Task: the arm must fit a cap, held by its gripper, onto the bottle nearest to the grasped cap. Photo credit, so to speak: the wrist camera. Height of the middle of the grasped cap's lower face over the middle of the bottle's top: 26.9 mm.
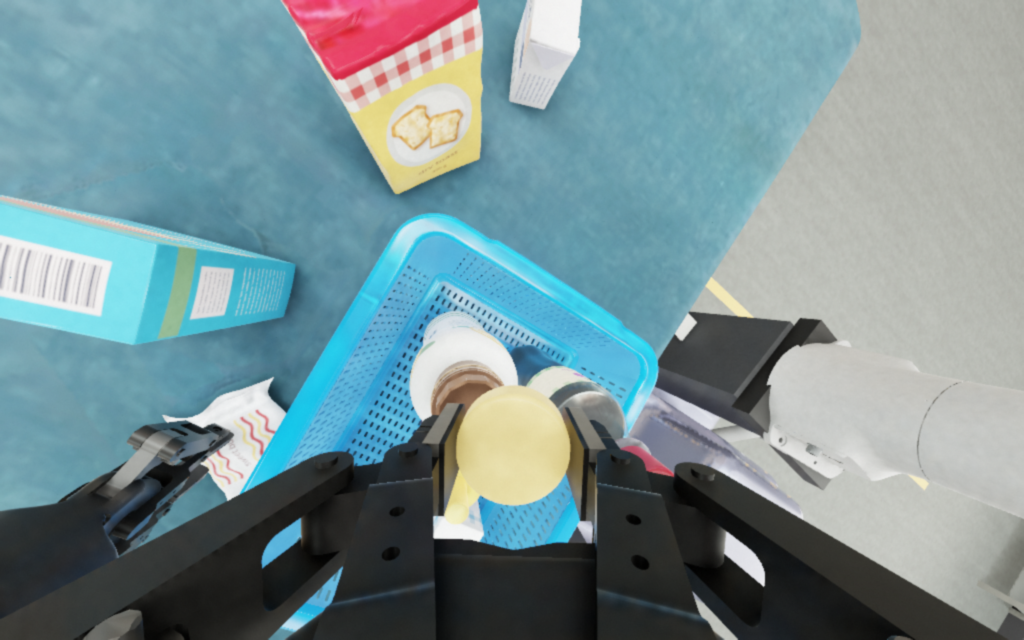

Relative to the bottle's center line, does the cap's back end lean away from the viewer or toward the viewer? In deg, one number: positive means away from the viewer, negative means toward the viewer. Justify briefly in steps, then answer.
Leading end at [513, 434]
10 mm back along its center line: [512, 447]
If it were straight, that would be at [519, 447]
The difference has a component of 2.4 px toward the viewer
At about 2.58 px/mm, that's 2.4 / 2.58 = 0.9 mm
Its back end leans asin(0.9 / 10) = 5° that way, so its leading end points away from the viewer
Answer: -5
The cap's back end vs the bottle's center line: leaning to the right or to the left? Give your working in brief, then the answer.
Leading end at [513, 434]
10 mm back along its center line: [512, 447]
If it were straight, that would be at [519, 447]
The difference has a component of 6.1 px to the left
At about 2.82 px/mm, that's 6.1 / 2.82 = 2.2 mm
Its back end leans asin(2.2 / 10) = 13° that way, so its leading end points to the right
Answer: left
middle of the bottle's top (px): [473, 415]
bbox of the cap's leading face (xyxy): [461, 384, 565, 484]
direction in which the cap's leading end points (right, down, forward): [0.02, -0.09, 1.00]
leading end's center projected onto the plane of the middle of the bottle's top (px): [500, 409]
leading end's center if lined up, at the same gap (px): [479, 443]
